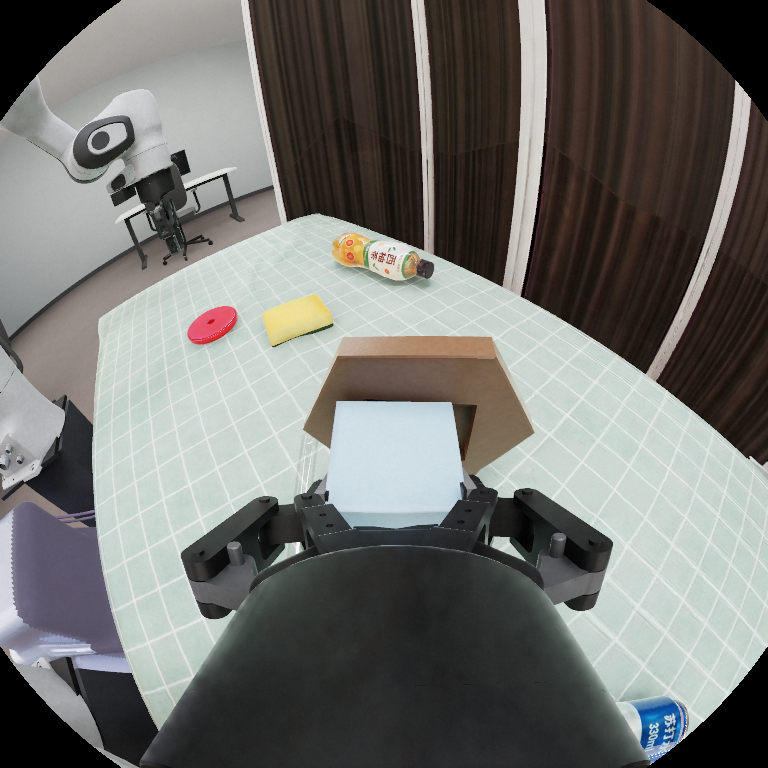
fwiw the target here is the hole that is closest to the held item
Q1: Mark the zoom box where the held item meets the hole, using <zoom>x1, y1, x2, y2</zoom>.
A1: <zoom>190, 290, 500, 600</zoom>
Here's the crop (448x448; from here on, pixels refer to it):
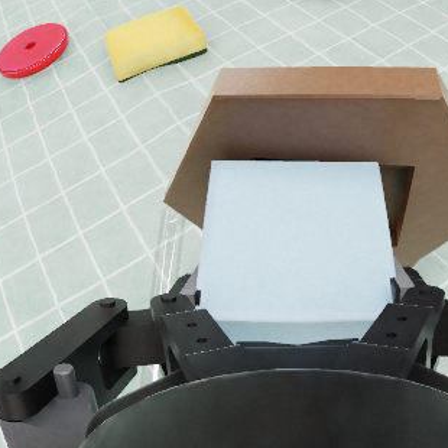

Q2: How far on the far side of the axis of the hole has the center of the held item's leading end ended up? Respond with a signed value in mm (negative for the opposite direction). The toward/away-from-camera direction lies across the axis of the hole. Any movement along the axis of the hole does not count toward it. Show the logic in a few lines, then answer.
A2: Leading end at (294, 209), hole at (329, 208)
Gap along the axis ≈ 4.1 mm
Pushed straight in, it lands at (295, 202)
Its miss has a component of 4.2 px towards the camera
Scale that way ≈ 1.2 px/mm
Offset = 4.2 / 1.2 = 3.5 mm
Answer: -3.5

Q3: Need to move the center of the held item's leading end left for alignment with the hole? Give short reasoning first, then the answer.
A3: Leading end at (294, 209), hole at (329, 208)
Gap along the axis ≈ 4.1 mm
Pushed straight in, it lands at (295, 202)
Its miss has a component of 34.3 px left
Scale that way ≈ 2.16 px/mm
Offset = 34.3 / 2.16 = 15.9 mm
Answer: No

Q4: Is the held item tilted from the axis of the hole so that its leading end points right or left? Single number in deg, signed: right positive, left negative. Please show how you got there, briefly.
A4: Leading end at (294, 209)
50 mm back along its center line: (295, 311)
If it were straight, that would be at (285, 313)
The difference has a component of 10.0 px right
At about 2.53 px/mm, that's 10.0 / 2.53 = 4.0 mm
Its back end leans asin(4.0 / 50) = 5° that way, so its leading end points left
Answer: -5

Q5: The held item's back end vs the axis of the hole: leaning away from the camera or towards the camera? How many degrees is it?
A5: 3° towards

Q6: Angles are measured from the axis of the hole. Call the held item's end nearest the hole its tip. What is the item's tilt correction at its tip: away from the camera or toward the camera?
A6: The tip needs 3° toward the camera.

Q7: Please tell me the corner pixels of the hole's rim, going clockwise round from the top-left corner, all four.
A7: (241, 158), (416, 159), (397, 246), (262, 244)

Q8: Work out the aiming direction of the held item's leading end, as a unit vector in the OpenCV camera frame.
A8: [0.01, -0.71, 0.71]

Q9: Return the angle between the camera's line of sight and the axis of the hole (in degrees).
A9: 57

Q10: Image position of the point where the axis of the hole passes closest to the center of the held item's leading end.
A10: (329, 215)
